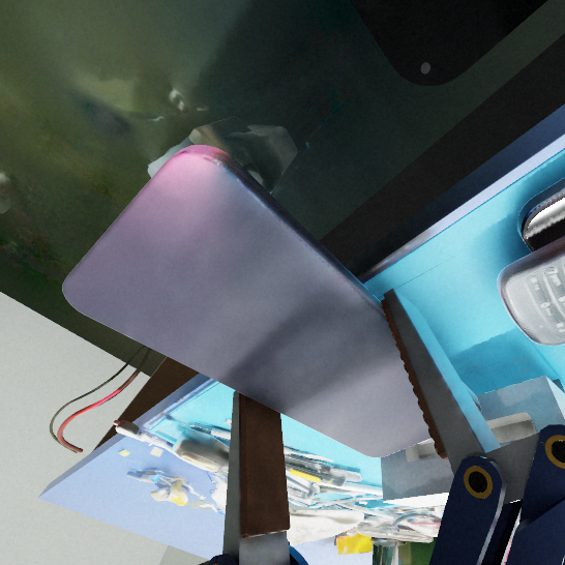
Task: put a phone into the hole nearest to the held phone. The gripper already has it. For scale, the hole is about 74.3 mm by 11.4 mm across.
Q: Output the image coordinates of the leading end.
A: (425, 431)
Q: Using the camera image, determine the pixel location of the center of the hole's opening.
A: (461, 438)
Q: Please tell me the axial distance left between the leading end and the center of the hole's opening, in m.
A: 0.0065 m
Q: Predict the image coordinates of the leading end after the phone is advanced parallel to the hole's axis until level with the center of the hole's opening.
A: (432, 434)
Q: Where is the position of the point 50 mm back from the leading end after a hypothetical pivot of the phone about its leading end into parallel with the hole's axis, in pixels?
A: (368, 408)
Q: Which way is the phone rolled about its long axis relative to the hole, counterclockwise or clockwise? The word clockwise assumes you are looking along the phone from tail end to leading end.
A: counterclockwise
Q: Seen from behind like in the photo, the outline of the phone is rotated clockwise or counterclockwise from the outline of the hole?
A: counterclockwise
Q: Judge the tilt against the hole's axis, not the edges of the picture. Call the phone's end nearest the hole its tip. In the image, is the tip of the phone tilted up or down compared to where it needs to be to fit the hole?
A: down
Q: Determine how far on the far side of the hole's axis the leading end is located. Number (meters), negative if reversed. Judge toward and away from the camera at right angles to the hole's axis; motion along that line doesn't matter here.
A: 0.0180
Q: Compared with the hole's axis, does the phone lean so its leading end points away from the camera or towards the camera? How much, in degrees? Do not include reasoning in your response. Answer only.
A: away, 1 degree
